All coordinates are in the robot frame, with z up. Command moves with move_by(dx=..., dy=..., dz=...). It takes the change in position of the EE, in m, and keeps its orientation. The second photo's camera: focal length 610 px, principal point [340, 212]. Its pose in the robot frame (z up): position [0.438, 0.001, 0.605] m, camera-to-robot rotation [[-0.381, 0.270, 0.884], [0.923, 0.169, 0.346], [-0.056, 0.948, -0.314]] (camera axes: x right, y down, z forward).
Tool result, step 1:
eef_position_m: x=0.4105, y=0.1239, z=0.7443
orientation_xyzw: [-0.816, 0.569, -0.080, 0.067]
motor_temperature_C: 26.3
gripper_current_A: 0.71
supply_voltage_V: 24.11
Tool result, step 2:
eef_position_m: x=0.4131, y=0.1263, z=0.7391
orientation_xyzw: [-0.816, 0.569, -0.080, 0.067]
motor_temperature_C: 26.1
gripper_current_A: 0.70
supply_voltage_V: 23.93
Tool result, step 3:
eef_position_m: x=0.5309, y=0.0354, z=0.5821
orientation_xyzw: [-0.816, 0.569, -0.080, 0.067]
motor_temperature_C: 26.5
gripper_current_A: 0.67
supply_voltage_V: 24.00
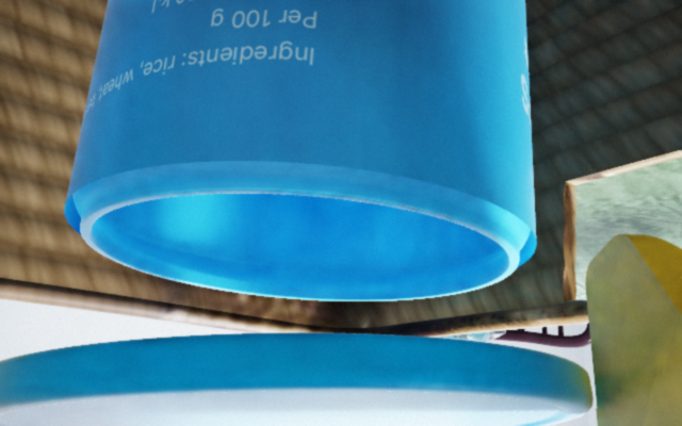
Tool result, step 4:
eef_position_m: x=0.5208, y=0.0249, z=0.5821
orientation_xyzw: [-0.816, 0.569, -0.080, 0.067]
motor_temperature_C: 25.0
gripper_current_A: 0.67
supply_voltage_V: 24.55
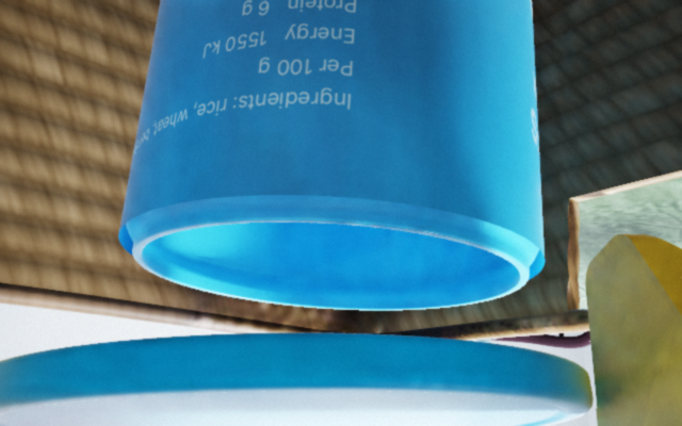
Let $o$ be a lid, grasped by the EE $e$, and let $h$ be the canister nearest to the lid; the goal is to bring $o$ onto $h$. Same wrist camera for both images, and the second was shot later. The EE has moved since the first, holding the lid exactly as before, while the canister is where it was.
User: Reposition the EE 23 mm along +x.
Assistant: move_by(dx=0.0230, dy=0.0000, dz=0.0000)
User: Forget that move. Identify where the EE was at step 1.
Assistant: x=0.4105, y=0.1239, z=0.7443
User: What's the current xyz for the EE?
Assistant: x=0.5208, y=0.0249, z=0.5821
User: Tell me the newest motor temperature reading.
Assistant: 25.0 C
